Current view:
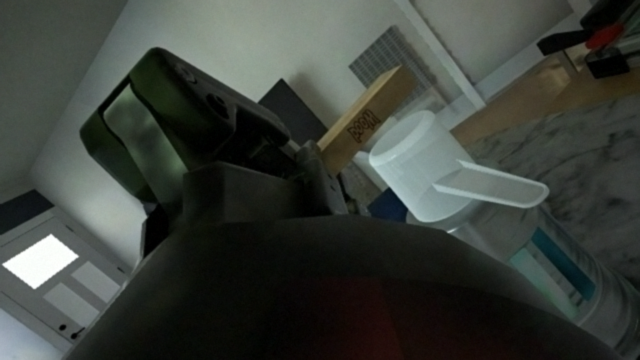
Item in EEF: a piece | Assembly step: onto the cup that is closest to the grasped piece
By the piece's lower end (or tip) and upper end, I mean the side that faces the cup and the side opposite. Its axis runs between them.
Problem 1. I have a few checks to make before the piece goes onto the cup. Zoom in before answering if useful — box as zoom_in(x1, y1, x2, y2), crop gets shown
zoom_in(250, 40, 450, 240)
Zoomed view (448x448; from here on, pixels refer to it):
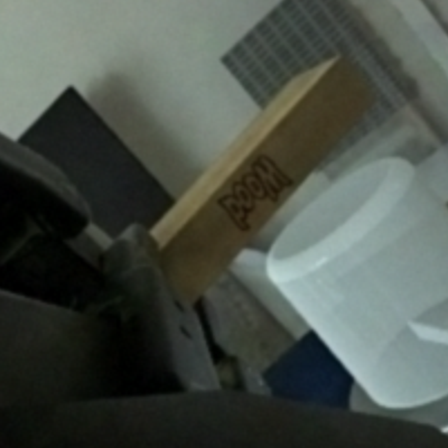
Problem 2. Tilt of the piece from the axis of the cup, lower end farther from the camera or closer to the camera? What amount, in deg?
Farther, 4.6 deg
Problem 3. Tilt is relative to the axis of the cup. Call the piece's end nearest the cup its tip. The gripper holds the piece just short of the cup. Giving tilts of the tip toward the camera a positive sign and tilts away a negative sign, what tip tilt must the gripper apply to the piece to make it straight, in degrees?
+4.6°
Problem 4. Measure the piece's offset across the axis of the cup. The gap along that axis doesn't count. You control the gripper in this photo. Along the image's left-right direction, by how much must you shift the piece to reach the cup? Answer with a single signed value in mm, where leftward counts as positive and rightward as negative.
-12.4 mm
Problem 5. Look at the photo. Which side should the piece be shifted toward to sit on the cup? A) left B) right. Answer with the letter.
B
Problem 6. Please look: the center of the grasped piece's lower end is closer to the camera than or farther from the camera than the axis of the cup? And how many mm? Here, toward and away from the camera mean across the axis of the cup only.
Hard to tell from this view: somewhere between 9.0 mm closer and 1.0 mm farther. A closer look or another angle would help.
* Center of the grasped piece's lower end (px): (260, 208)
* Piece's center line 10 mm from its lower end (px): (234, 179)
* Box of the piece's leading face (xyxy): [147, 98, 379, 319]
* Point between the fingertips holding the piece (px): (145, 292)
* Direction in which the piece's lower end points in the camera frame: [0.68, 0.68, 0.28]
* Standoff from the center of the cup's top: 12.3 mm
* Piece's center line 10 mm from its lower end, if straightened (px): (234, 178)
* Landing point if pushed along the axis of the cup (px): (291, 244)
